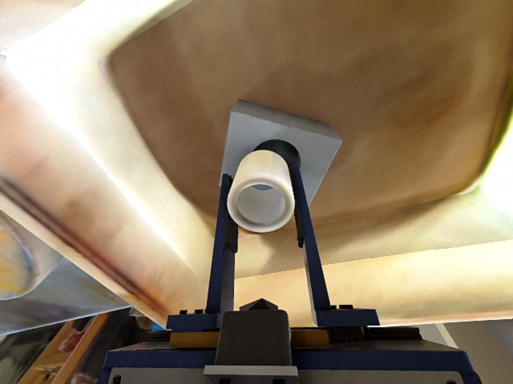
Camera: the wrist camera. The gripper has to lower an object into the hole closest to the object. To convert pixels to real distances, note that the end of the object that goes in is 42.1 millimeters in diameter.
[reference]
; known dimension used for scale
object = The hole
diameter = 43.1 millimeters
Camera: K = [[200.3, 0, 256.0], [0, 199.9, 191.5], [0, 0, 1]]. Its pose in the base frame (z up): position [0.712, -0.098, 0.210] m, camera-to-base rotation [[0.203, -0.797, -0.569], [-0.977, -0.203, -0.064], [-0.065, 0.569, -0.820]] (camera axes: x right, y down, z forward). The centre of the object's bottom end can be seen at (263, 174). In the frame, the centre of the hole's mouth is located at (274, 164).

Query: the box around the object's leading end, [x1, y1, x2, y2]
[237, 149, 288, 195]
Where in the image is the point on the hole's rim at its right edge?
(300, 164)
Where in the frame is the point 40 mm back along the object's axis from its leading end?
(261, 199)
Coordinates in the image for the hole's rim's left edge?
(249, 163)
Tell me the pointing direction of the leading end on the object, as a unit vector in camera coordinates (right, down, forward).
[0.06, -0.50, 0.87]
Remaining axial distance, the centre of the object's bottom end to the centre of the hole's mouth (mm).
8.7 mm
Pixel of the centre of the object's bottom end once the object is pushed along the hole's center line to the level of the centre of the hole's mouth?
(263, 169)
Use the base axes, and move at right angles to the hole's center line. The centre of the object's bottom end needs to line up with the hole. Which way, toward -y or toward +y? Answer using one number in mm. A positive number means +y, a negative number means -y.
-8.2
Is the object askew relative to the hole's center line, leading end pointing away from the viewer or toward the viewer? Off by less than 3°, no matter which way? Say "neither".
Away
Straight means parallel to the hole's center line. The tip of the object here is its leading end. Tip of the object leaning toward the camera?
No
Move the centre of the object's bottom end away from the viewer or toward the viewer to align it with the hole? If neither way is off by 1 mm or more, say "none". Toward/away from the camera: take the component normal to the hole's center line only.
Toward
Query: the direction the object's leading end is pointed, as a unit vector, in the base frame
[-0.08, -0.02, -1.00]
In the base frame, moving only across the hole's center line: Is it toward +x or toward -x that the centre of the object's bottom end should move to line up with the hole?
+x
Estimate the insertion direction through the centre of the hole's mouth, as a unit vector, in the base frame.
[0.00, 0.00, -1.00]
